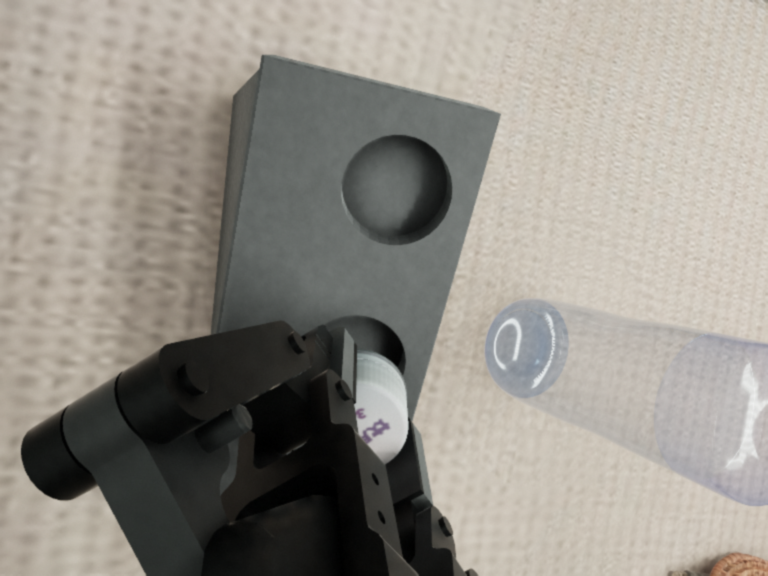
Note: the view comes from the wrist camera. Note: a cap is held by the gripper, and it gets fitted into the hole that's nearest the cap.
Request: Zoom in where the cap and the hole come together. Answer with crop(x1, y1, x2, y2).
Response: crop(250, 220, 480, 450)
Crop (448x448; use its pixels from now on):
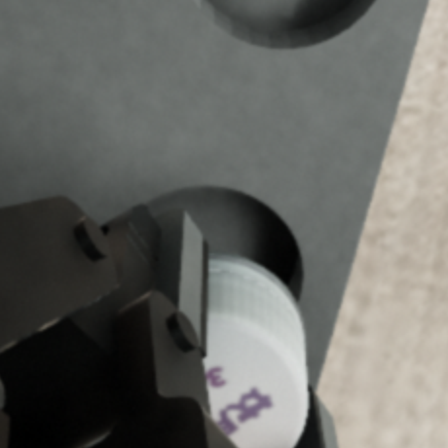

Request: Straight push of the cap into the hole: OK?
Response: Yes. It's lined up and straight, so push it straight in.
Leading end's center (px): (206, 340)
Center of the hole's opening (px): (204, 277)
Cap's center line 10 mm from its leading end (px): (205, 373)
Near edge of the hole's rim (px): (202, 185)
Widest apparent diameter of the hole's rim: 198 px
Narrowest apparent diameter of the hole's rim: 178 px
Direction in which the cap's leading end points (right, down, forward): [-0.04, -0.35, 0.94]
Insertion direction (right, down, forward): [-0.05, -0.34, 0.94]
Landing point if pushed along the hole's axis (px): (205, 279)
